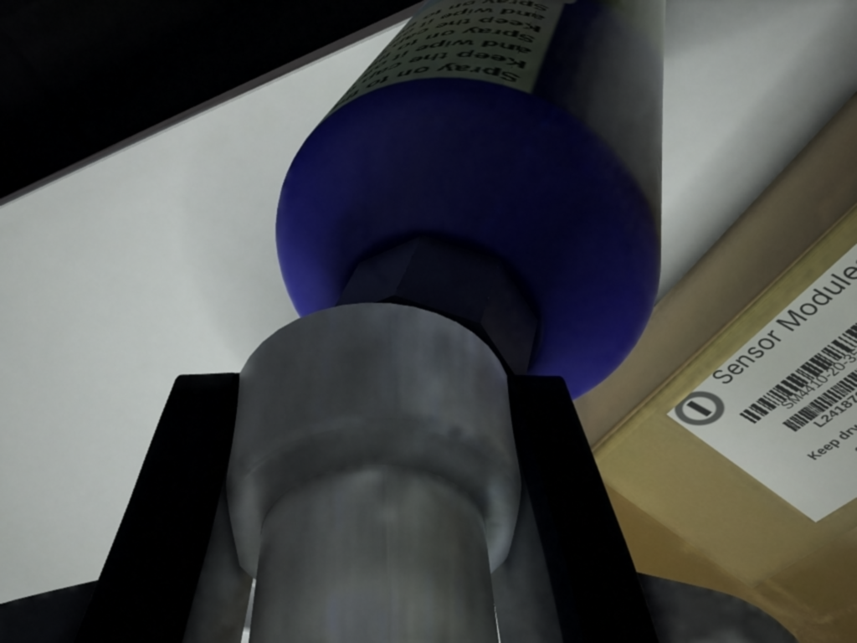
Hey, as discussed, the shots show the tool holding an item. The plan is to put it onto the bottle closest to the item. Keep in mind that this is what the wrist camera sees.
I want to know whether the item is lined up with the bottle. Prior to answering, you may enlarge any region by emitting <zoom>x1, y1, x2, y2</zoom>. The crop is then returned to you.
<zoom>180, 173, 650, 643</zoom>
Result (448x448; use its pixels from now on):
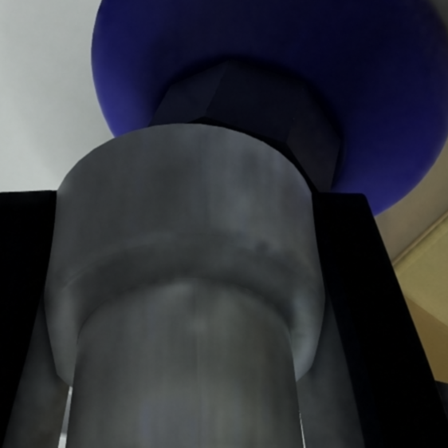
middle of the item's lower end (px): (185,225)
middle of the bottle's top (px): (224,201)
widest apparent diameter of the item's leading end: 264 px
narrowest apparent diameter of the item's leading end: 188 px
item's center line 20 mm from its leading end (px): (185,385)
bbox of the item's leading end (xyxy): [51, 121, 315, 309]
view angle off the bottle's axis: 45°
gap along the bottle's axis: 4.5 mm
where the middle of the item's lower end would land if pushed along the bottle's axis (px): (196,199)

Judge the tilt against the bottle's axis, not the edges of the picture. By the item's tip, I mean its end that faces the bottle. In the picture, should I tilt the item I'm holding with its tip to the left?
No

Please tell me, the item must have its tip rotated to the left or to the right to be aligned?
To the right.

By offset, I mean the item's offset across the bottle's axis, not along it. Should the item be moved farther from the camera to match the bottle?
No

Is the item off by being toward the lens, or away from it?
Away from the lens, 1.3 mm.
